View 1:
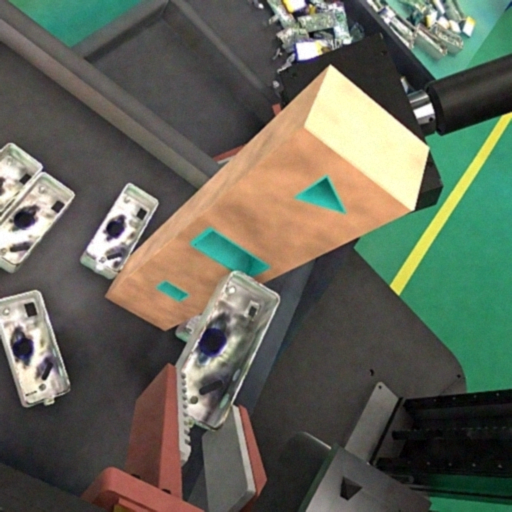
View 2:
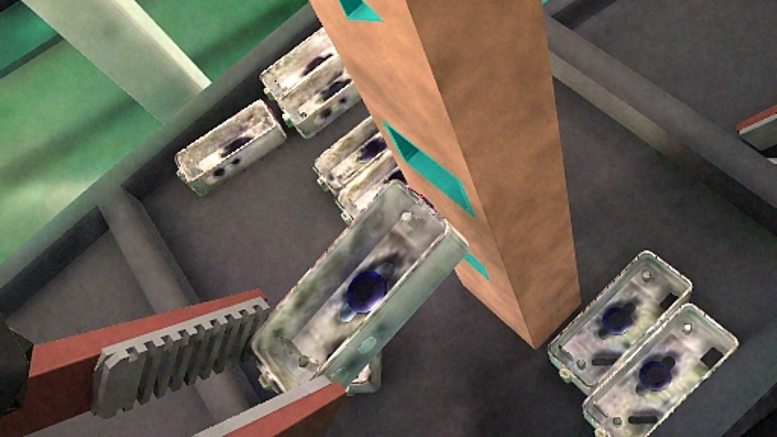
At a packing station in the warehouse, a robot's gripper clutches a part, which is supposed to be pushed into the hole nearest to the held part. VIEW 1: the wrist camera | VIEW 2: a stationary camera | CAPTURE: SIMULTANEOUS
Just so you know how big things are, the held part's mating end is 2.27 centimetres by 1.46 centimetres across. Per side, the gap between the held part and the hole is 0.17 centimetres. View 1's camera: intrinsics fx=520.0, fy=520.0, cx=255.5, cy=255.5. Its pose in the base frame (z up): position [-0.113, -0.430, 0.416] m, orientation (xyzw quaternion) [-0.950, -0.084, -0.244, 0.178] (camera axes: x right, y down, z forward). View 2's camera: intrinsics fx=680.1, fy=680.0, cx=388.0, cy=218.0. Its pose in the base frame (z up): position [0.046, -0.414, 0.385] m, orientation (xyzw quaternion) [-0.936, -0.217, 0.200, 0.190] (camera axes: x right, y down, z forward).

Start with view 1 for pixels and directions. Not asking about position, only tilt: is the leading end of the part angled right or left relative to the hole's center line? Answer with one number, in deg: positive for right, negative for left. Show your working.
Leading end at (253,282)
50 mm back along its center line: (195,399)
If it were straight, that would be at (205,399)
The difference has a component of 8.6 px left
At about 2.78 px/mm, that's 8.6 / 2.78 = 3.1 mm
Its back end leans asin(3.1 / 50) = 4° that way, so its leading end points right
Answer: +4

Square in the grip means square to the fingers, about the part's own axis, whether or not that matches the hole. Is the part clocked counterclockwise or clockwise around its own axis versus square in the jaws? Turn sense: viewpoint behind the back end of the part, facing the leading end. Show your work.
Across its leading end, its midline runs from (232,270) to (273,295)
Square in the fingers, that would run from (233,269) to (271,295)
So it's rolled about 9° counterclockwise
Answer: Counterclockwise

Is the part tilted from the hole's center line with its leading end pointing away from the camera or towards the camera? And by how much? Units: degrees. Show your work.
If it were straight, the part would be seen about 63° from end-on
It's seen about 72° from end-on
Its back end leans 72 - 63 = 9° away from the camera, so its leading end points towards the camera
Answer: Towards, 9 degrees

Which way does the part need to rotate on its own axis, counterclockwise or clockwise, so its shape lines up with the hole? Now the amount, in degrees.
Clockwise, 6 degrees

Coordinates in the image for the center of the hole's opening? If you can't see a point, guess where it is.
(229,255)

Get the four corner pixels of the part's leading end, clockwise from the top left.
(226,273), (238,266), (280,292), (267,297)

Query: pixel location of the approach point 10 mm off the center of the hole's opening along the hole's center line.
(220,275)

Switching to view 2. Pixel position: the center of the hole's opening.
(428,169)

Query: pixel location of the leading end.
(436,207)

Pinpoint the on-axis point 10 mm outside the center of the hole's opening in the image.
(401,195)

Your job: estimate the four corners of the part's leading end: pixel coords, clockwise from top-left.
(399,174), (451,218), (473,240), (423,197)

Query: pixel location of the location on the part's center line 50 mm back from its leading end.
(301,358)

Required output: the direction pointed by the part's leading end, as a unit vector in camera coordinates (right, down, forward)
[0.67, -0.75, -0.02]

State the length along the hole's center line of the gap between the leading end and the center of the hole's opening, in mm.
7.5 mm

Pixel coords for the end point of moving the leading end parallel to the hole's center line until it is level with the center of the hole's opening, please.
(458,186)

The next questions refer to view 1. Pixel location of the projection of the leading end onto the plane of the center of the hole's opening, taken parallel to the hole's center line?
(259,267)
